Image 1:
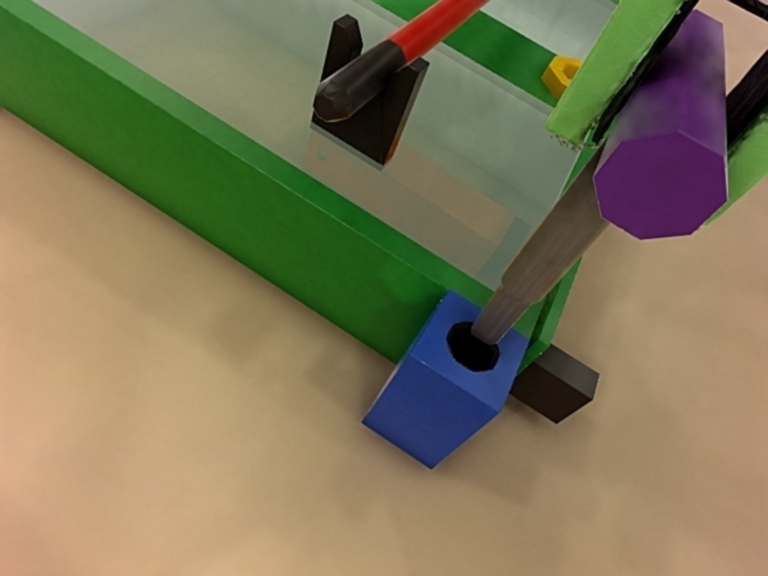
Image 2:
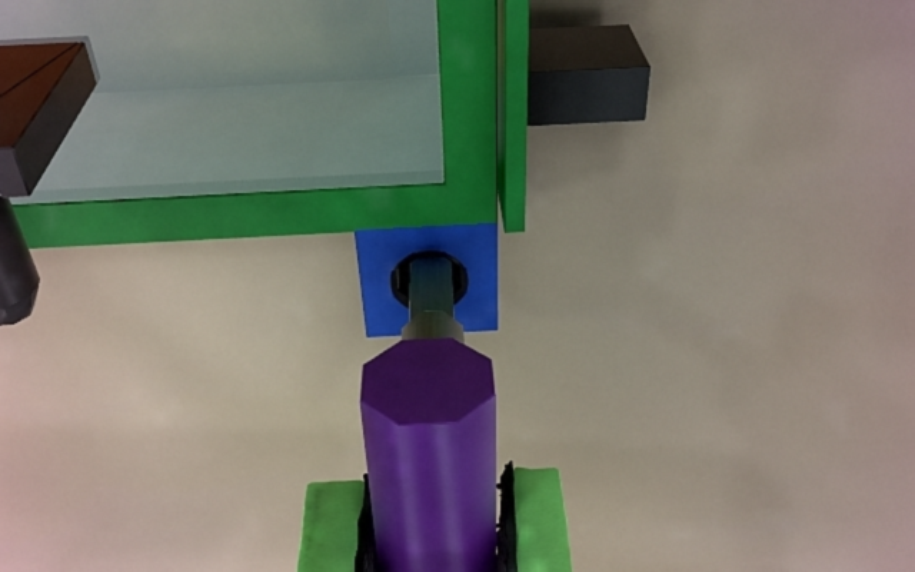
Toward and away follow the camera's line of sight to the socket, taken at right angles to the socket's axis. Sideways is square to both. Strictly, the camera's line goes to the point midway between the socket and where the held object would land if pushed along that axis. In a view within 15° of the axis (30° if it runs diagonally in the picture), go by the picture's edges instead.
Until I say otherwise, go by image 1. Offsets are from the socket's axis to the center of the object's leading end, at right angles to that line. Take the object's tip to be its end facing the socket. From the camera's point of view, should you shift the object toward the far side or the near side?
The near side
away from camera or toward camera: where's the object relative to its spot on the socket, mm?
away from camera, 4.4 mm
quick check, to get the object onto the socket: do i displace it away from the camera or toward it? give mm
toward the camera, 4.4 mm
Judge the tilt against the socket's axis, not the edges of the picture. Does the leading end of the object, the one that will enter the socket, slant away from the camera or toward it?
toward
